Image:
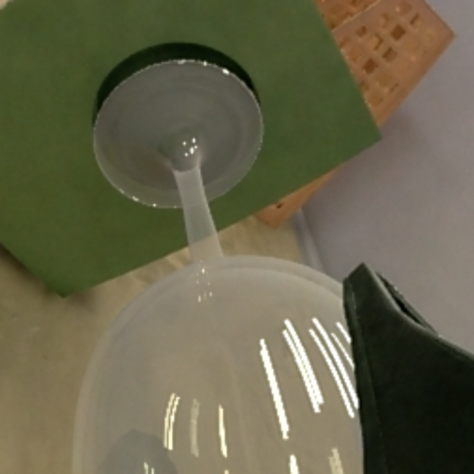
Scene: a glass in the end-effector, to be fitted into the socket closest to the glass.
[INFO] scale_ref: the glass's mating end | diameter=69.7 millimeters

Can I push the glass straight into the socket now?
No. Tilt the glass's tail end 5° left, pivoting on its leading end. Shift the glass 0.0040 m towards the camera. Then slide it straight in.
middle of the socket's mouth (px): (177, 122)
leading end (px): (179, 138)
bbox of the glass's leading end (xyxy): [93, 59, 261, 204]
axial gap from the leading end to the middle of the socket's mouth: 0.0064 m
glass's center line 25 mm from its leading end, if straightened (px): (181, 173)
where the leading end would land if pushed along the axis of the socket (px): (178, 130)
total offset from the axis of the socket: 0.0040 m
